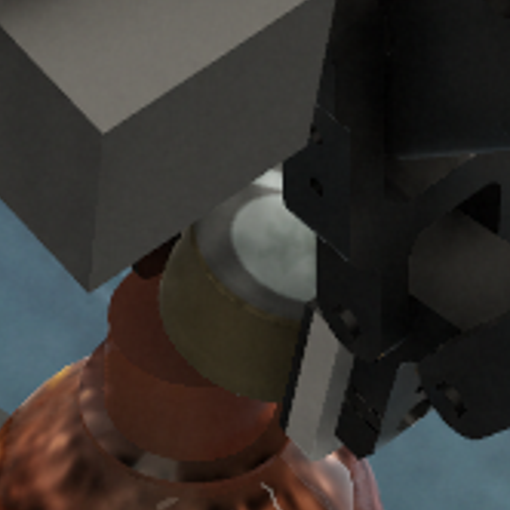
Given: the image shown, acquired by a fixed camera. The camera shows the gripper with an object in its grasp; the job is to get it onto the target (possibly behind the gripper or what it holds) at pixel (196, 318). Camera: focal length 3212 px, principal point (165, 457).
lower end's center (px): (266, 313)
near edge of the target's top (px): (189, 387)
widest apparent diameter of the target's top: 178 px
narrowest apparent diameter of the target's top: 133 px
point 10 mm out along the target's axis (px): (201, 270)
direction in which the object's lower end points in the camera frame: [-0.21, 0.56, 0.80]
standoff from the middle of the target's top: 0.0042 m
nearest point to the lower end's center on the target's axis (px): (198, 298)

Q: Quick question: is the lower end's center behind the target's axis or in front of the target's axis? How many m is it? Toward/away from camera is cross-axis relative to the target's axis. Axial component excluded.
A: in front, 0.0015 m

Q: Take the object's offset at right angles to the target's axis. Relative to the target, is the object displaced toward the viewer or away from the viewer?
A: Toward the viewer

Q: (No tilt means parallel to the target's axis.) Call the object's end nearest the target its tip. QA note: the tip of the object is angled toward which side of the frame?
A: Left

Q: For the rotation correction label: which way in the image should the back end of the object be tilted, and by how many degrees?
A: Left, 10°

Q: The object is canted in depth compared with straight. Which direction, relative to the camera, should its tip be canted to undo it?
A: Toward the camera
